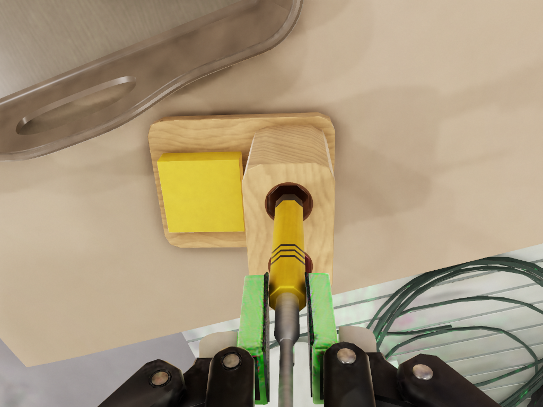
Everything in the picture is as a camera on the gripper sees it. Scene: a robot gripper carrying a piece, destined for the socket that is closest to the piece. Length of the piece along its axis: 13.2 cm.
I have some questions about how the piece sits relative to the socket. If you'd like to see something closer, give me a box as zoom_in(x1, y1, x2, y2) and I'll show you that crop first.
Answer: zoom_in(250, 180, 350, 280)
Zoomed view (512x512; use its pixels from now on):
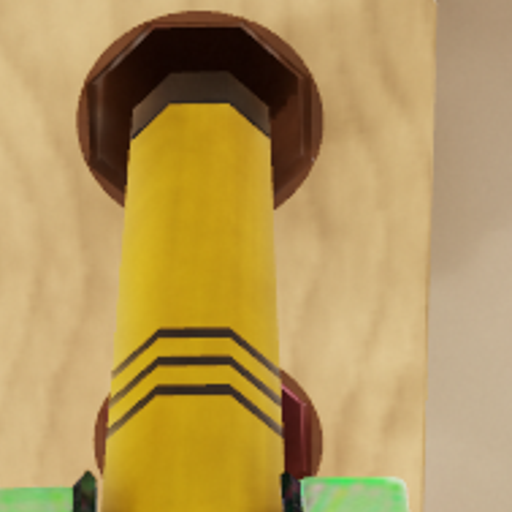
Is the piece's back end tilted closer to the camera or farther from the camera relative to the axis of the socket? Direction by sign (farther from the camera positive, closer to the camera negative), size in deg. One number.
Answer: -1
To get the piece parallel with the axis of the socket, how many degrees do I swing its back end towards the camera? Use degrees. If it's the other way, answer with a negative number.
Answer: -1
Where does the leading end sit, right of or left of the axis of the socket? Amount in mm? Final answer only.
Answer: Right, 0.2 mm
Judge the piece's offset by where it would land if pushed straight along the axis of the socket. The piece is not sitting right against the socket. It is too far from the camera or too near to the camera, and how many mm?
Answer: Too near to the camera, by 1.5 mm.
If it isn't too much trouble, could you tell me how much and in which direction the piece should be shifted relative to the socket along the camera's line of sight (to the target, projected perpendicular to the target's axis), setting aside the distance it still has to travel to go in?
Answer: 1.5 mm away from the camera
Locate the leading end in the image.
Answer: (201, 129)
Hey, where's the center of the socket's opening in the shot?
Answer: (199, 123)
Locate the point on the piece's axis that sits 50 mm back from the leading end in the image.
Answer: (196, 417)
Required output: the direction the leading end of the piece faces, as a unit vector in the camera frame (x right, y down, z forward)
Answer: [0.04, -0.44, 0.90]
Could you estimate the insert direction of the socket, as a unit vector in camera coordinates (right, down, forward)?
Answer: [0.04, -0.45, 0.89]
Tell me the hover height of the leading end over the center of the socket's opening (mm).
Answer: 4.0 mm
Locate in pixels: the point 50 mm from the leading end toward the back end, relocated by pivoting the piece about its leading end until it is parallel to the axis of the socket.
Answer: (196, 427)
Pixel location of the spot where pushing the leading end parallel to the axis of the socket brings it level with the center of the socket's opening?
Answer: (201, 110)
